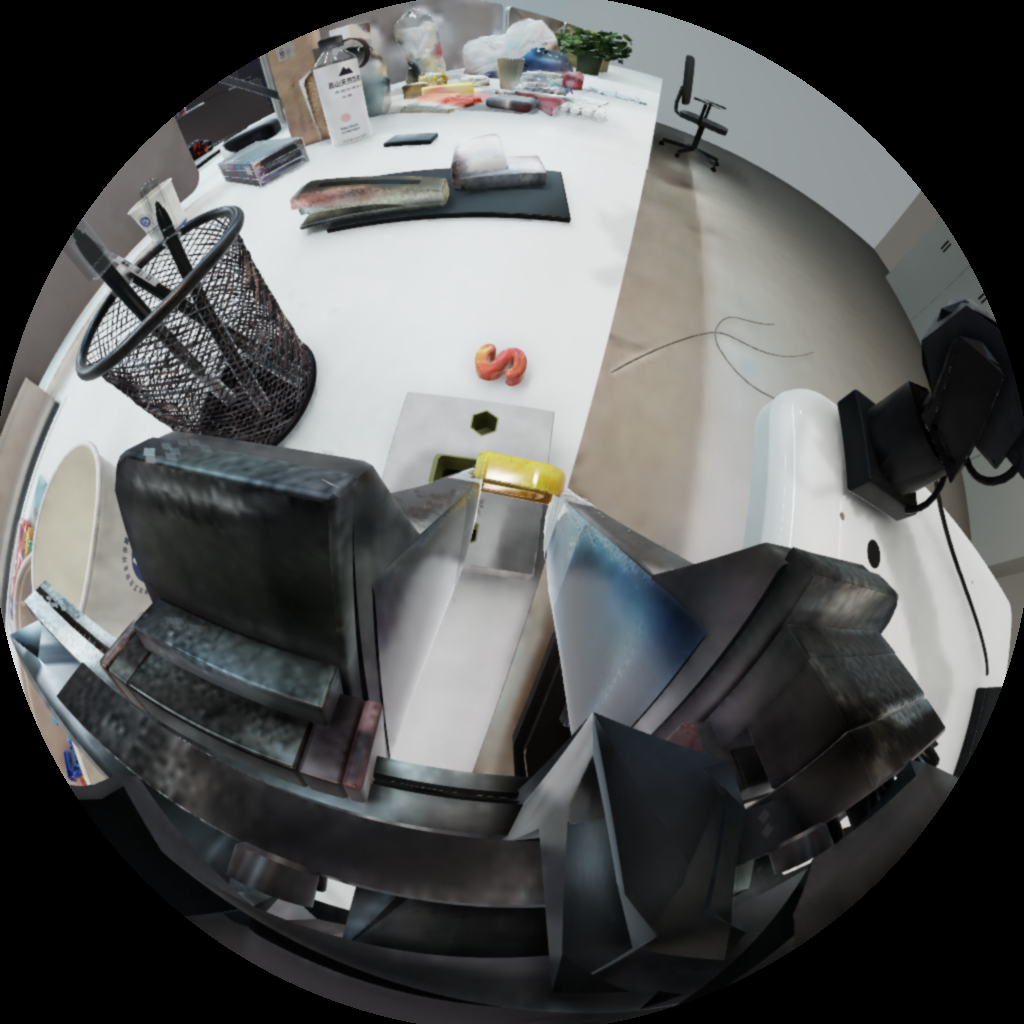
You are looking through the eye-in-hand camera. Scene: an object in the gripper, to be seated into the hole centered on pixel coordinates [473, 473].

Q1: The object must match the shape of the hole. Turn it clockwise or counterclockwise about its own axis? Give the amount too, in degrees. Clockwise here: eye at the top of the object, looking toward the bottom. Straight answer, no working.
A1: Counterclockwise, 1 degree
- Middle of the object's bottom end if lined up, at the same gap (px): (471, 454)
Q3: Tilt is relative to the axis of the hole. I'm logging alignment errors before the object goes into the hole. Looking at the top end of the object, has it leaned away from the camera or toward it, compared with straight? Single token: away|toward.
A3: toward
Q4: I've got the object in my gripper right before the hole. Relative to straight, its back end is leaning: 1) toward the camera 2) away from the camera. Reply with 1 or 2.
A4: 1
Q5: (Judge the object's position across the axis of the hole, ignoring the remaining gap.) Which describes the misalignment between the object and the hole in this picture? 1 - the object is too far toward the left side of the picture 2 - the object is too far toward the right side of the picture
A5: 2
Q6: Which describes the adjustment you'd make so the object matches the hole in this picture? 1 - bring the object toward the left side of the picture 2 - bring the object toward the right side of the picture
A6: 1
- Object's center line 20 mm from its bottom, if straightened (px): (519, 459)
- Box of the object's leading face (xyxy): [473, 467, 554, 505]
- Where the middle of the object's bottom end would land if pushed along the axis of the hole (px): (512, 501)
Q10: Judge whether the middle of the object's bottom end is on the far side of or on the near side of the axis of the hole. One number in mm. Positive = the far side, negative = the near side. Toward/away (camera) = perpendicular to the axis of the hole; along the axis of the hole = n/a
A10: -10.4
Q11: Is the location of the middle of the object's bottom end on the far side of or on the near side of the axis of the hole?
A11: Near side
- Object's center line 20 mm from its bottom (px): (524, 471)
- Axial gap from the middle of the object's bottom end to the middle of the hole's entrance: 16.2 mm
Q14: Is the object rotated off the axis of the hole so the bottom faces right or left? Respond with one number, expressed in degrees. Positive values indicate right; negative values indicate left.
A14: -3
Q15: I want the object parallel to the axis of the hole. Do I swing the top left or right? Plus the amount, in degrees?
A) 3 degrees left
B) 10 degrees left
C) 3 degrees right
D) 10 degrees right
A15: A
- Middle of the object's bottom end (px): (514, 486)
